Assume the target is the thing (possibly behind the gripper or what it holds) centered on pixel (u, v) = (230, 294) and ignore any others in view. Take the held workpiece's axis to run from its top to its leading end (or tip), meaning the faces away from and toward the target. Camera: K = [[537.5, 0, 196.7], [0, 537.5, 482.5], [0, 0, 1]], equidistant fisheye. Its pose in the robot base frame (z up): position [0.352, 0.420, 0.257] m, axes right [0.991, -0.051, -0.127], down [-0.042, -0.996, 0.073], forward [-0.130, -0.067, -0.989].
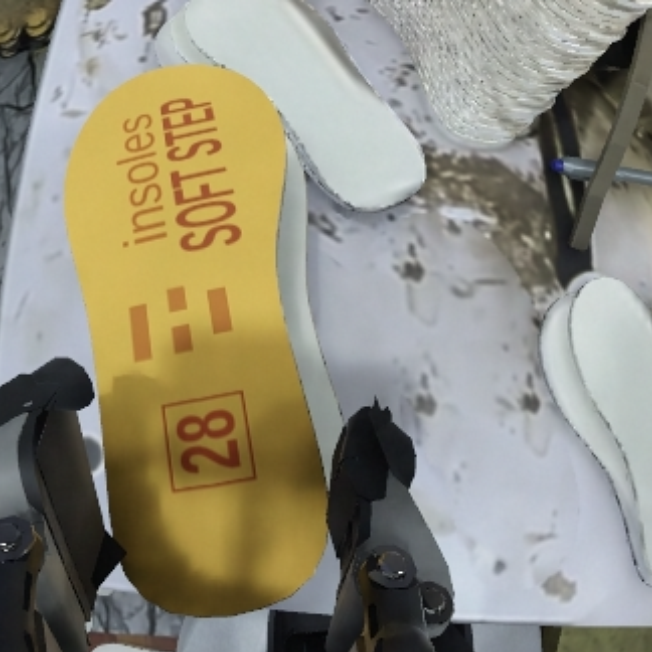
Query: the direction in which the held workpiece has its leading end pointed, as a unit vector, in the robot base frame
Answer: [0.06, -0.22, -0.97]
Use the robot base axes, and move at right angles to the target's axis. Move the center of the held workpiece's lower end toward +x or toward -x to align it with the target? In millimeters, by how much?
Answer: +x, 13.1 mm
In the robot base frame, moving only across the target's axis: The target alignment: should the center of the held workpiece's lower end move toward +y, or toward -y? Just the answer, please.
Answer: +y
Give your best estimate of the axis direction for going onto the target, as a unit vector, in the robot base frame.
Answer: [0.00, 0.00, -1.00]
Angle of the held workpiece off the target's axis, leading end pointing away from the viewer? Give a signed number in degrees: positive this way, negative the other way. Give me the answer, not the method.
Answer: -13
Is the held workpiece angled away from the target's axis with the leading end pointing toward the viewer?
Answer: yes
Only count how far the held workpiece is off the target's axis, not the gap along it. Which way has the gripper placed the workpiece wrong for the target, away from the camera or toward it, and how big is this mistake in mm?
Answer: Toward the camera, 2.6 mm.
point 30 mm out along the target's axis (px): (224, 270)
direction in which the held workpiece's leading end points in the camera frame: [0.19, 0.14, 0.97]
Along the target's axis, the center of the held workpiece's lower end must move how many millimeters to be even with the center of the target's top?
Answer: Hard to tell from this far: about 43 to 65 mm. A closer look would settle it.
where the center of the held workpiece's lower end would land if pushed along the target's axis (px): (197, 313)
